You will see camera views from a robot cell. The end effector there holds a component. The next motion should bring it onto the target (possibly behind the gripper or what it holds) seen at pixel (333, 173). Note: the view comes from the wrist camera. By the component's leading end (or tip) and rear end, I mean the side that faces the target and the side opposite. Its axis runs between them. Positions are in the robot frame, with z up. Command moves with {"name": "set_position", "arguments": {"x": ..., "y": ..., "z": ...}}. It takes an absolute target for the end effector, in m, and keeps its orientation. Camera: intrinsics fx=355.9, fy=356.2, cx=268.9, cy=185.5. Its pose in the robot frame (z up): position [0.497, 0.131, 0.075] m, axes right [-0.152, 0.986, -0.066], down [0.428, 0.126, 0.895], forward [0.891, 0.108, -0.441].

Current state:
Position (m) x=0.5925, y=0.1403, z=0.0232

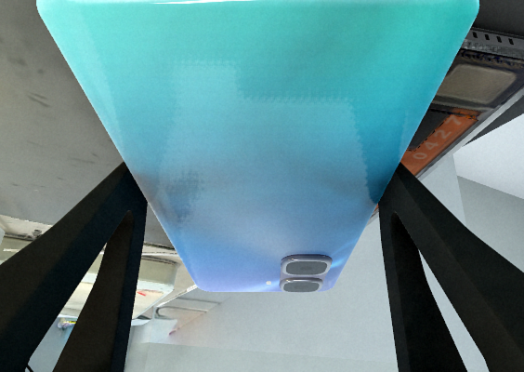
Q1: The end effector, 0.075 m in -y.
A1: {"name": "set_position", "arguments": {"x": 0.5925, "y": 0.0653, "z": 0.0232}}
